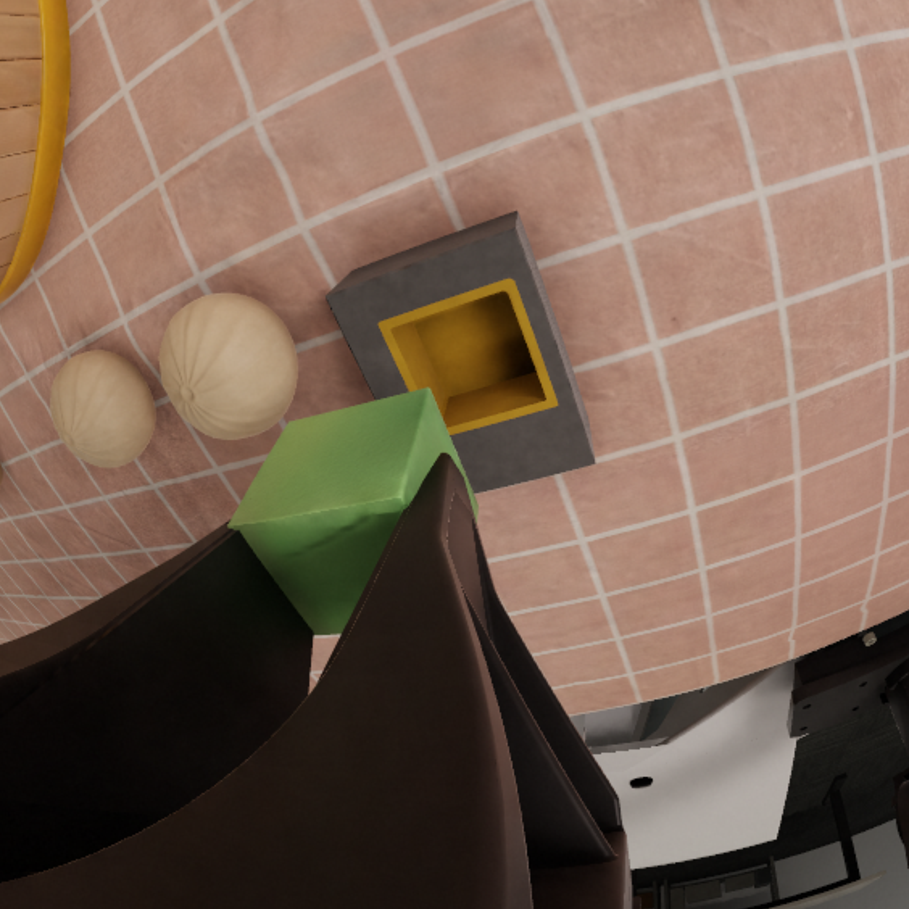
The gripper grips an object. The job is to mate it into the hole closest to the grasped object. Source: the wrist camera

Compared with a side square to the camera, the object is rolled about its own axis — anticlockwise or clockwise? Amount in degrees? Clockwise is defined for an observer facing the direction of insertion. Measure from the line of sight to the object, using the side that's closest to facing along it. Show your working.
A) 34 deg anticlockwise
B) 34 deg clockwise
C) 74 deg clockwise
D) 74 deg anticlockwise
Across its leading end, its midline runs from (320, 478) to (456, 450)
Square to the camera, that would run from (313, 445) to (457, 484)
So it's rolled about 34° anticlockwise
=> A
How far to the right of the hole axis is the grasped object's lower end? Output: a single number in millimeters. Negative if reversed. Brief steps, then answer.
Leading end at (385, 465), hole at (469, 365)
Gap along the axis ≈ 43.3 mm
Pushed straight in, it lands at (420, 377)
Its miss has a component of 42.8 px to the left
Scale that way ≈ 3.45 px/mm
Offset = 42.8 / 3.45 = 12.4 mm
=> -12.4
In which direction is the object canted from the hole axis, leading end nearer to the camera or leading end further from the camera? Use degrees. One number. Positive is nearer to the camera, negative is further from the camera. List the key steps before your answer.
If it were straight, the object would be seen about 40° from end-on
It's seen about 41° from end-on
Its rear end leans 41 - 40 = 1° further from the camera, so its leading end points nearer to the camera
=> 1
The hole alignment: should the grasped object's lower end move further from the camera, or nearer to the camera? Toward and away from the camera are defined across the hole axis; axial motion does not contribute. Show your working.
Leading end at (385, 465), hole at (469, 365)
Gap along the axis ≈ 43.3 mm
Pushed straight in, it lands at (420, 377)
Its miss has a component of 27.3 px further from the camera
Scale that way ≈ 3.04 px/mm
Offset = 27.3 / 3.04 = 9.0 mm
=> Nearer
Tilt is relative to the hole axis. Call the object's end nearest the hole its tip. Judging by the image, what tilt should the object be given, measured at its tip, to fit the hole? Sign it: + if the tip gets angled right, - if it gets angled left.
5°
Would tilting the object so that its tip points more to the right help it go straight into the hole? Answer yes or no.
yes
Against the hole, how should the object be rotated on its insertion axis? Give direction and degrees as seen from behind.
Anticlockwise 4°
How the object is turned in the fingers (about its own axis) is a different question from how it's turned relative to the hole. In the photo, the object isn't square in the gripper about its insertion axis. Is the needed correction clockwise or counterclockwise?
Clockwise
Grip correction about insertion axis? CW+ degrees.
+2°
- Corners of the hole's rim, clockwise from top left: (389, 328), (506, 289), (547, 400), (437, 430)
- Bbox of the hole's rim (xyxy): [389, 289, 547, 430]
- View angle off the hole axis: 27 deg
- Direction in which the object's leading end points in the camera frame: [0.04, -0.45, 0.89]
